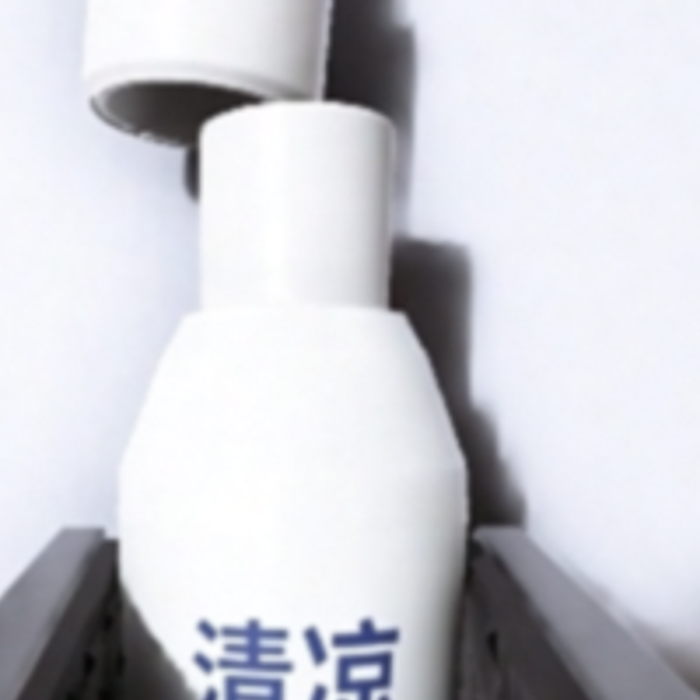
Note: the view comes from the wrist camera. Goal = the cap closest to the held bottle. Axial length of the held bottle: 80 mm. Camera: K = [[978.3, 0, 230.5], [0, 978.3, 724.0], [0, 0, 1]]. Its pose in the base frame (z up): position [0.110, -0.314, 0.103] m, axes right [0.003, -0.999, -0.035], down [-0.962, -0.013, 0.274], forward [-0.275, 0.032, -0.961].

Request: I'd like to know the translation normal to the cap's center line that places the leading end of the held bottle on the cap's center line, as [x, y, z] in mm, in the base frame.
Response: [0.7, 7.5, -4.6]

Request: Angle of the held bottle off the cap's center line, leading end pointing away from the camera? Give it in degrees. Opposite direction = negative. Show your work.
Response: If it were straight, the held bottle would be seen about 75° from end-on
It's seen about 76° from end-on
Its tail end leans 76 - 75 = 1° further from the camera, so its leading end points nearer to the camera
Answer: -1

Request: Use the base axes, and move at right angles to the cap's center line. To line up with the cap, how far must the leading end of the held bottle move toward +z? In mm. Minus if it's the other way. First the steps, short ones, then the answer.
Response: Move to the right ≈ -7.3 mm, along [-0.10, -0.99, -0.05]
Move further from the camera ≈ 5.0 mm, along [0.00, 0.05, -1.00]
z: -7.3 × -0.05 + 5.0 × -1.0 = -4.6 mm
Answer: -4.6

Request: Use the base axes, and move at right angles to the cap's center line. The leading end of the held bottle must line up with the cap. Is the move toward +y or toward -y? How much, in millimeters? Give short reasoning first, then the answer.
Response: Move to the right ≈ -7.3 mm, along [-0.10, -0.99, -0.05]
Move further from the camera ≈ 5.0 mm, along [0.00, 0.05, -1.00]
y: -7.3 × -0.99 + 5.0 × 0.05 = 7.5 mm
Answer: +y, 7.5 mm

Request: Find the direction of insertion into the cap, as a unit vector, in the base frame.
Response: [1.00, -0.10, 0.00]

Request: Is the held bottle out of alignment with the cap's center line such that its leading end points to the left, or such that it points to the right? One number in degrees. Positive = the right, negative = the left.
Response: -6

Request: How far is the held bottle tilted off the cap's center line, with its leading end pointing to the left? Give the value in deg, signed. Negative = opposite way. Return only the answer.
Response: 6

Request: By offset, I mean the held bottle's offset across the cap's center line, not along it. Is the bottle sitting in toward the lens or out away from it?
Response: in

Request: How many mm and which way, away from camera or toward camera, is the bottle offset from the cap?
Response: 5.0 mm toward the camera.

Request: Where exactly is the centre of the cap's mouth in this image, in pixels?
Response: (201, 119)

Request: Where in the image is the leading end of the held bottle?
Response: (297, 129)

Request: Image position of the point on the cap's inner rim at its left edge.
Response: (106, 107)

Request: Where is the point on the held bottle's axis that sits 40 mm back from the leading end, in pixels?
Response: (288, 656)

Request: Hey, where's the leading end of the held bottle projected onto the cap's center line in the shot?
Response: (199, 137)

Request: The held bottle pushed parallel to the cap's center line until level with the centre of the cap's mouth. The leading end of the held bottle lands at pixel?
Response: (299, 109)

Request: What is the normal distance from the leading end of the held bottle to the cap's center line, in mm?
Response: 8.9 mm
